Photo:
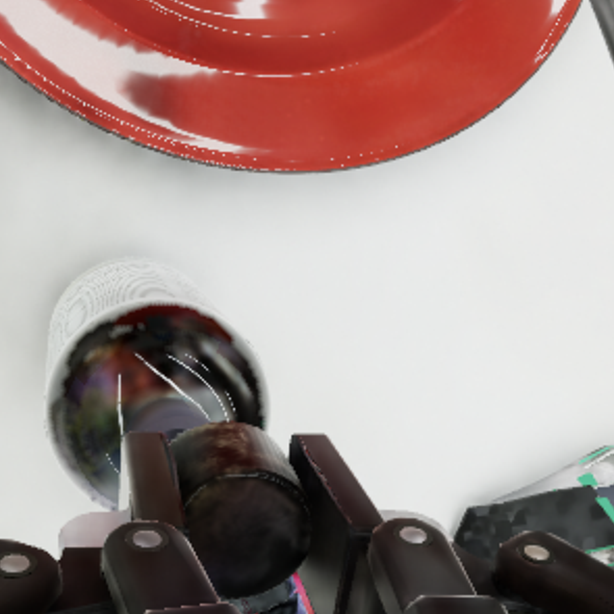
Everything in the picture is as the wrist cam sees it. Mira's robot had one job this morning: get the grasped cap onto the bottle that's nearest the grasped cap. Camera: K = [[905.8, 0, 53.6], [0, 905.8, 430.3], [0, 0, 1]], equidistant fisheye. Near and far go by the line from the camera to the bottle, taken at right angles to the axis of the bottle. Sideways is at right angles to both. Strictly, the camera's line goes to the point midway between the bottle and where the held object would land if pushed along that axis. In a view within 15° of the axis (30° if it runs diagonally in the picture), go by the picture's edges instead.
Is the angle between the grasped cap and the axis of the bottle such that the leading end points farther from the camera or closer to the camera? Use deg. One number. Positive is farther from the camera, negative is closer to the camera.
-5.8

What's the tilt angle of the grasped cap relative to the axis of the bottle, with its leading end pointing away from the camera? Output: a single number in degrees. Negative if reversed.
-5.8

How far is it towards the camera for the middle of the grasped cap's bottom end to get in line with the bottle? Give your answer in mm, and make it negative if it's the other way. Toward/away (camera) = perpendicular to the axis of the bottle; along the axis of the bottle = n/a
-4

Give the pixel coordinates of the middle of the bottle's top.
(179, 464)

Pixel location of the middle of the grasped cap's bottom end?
(220, 484)

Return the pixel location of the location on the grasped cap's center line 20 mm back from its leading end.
(240, 539)

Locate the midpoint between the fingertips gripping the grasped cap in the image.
(220, 476)

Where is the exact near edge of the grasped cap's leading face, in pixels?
(196, 425)

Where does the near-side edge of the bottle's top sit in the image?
(160, 419)

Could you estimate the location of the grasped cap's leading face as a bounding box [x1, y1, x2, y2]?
[149, 420, 289, 544]

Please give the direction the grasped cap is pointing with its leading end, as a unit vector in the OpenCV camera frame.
[-0.01, -0.41, 0.91]

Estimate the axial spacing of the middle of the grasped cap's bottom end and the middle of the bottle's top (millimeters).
26 mm

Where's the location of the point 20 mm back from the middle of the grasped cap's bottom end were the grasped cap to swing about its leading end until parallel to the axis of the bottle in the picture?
(240, 528)

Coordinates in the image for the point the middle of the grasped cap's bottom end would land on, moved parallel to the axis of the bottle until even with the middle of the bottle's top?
(199, 439)
